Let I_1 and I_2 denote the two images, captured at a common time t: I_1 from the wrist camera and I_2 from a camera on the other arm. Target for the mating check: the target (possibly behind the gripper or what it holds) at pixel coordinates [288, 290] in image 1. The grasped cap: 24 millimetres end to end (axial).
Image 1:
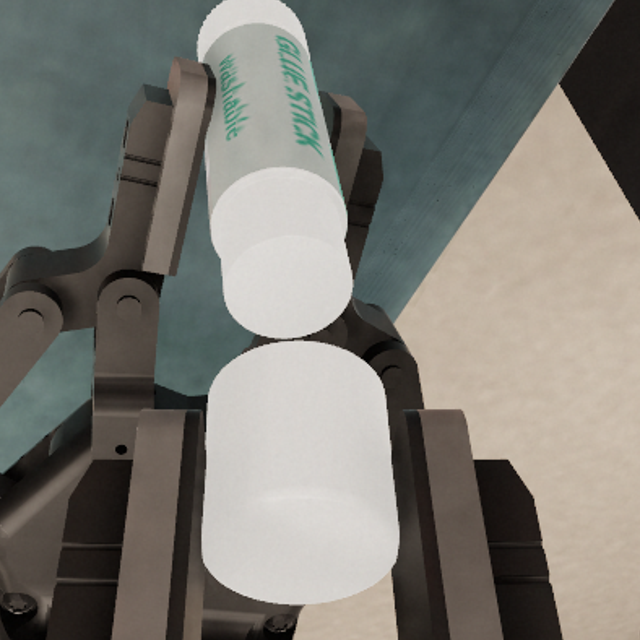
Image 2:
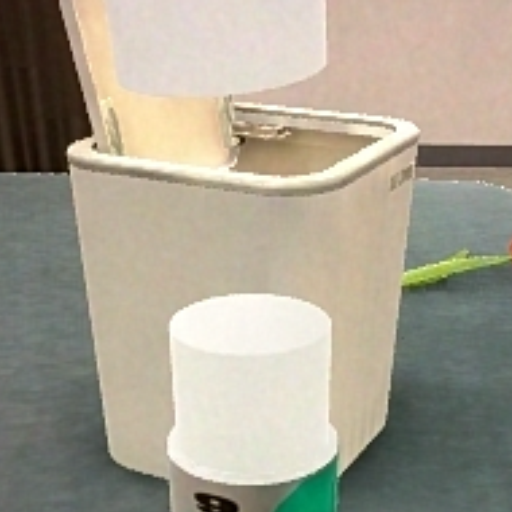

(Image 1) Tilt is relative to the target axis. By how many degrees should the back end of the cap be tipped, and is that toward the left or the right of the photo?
5°, toward the right.

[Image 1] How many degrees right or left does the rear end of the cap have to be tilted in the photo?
5° right.

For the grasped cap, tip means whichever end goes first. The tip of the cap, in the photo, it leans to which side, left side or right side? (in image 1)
right

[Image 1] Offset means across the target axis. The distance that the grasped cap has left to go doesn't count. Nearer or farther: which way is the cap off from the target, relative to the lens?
Nearer

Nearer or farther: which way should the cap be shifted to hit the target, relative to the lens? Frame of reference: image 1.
Farther

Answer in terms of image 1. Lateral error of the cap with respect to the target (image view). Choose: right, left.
Left

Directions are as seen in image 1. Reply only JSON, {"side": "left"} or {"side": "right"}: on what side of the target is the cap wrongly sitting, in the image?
{"side": "left"}

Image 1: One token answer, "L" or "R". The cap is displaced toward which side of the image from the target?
L
